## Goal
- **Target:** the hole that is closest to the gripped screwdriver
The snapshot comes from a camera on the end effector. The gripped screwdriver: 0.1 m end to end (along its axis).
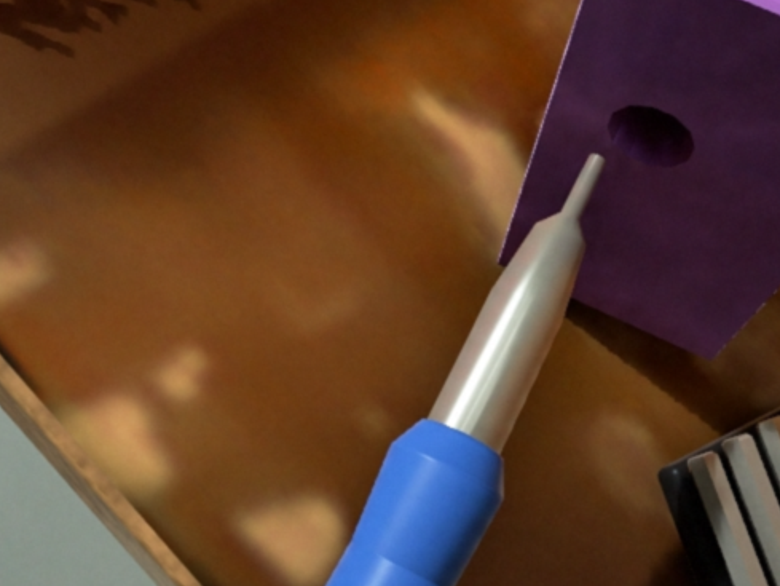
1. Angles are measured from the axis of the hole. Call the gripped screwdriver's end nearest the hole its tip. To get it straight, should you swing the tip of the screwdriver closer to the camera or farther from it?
farther
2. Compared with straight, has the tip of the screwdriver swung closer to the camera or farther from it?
closer
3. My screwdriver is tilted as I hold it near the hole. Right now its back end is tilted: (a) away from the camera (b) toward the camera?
a
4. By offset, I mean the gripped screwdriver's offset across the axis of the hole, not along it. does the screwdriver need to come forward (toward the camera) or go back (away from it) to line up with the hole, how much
forward, 2.7 mm
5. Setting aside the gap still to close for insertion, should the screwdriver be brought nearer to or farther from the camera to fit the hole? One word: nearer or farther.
nearer
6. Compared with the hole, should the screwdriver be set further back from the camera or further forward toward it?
Further forward
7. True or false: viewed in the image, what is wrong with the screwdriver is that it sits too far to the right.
False
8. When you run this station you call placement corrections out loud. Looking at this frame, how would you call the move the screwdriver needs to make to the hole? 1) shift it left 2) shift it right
2
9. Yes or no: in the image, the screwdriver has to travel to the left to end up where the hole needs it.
No
